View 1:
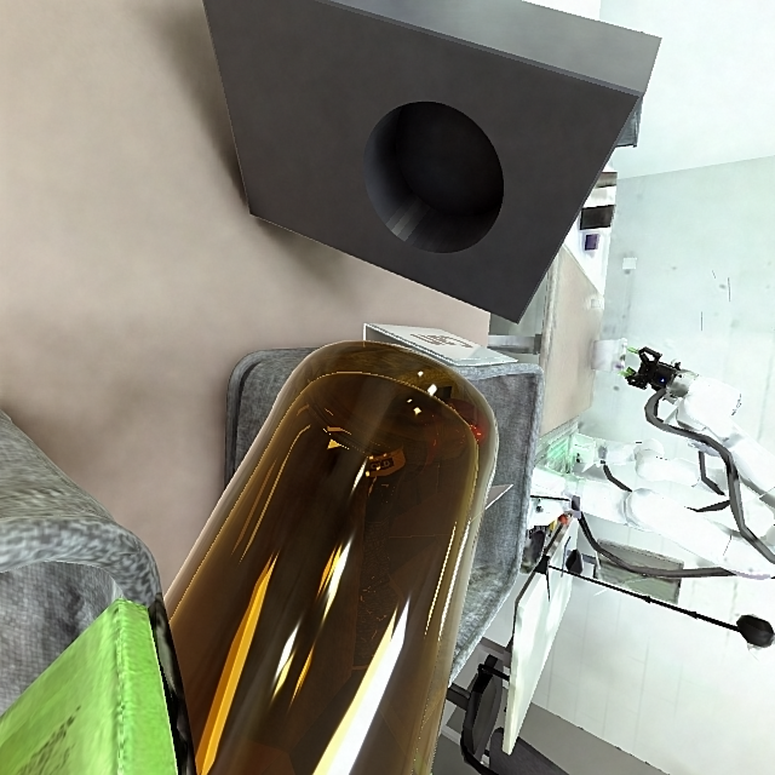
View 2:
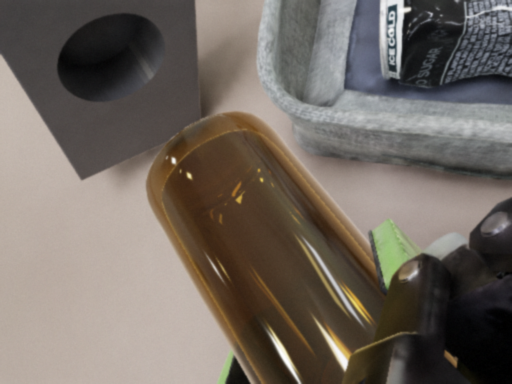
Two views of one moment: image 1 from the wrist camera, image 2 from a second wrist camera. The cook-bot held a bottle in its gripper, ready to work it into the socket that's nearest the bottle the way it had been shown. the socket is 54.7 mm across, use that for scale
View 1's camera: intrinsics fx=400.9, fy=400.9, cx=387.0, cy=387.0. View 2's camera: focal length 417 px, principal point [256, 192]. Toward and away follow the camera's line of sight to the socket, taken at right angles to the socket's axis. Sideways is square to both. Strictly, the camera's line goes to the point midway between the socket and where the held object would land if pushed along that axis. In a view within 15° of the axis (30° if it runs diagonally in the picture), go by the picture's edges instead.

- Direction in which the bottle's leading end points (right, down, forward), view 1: [0.33, -0.79, 0.52]
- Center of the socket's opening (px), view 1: [429, 187]
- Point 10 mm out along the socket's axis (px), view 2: [123, 75]
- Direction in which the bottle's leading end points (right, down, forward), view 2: [-0.54, -0.72, 0.43]

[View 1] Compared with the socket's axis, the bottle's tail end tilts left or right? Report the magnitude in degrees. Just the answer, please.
7 deg right
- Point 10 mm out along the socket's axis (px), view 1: [418, 201]
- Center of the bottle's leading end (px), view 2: [205, 159]

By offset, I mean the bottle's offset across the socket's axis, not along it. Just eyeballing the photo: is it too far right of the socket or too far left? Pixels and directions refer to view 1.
It's too far right.

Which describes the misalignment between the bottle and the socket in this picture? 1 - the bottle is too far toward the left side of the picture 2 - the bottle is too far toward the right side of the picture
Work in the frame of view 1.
2
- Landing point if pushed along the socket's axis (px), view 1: [497, 225]
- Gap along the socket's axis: 84.5 mm
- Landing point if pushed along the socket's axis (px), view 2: [111, 12]
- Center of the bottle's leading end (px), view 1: [399, 400]
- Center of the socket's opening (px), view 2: [114, 61]
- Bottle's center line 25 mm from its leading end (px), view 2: [240, 210]
